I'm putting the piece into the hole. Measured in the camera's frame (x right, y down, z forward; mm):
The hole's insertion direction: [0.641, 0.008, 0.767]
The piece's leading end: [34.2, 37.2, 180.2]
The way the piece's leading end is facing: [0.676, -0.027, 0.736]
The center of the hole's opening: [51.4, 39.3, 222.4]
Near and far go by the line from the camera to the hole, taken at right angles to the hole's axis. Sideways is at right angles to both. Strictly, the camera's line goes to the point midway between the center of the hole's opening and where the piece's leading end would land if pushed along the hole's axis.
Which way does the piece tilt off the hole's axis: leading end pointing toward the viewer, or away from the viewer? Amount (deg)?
3° toward

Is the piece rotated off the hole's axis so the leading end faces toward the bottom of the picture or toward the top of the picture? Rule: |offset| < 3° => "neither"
neither

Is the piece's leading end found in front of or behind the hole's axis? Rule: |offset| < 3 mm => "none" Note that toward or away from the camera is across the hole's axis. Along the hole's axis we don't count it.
in front
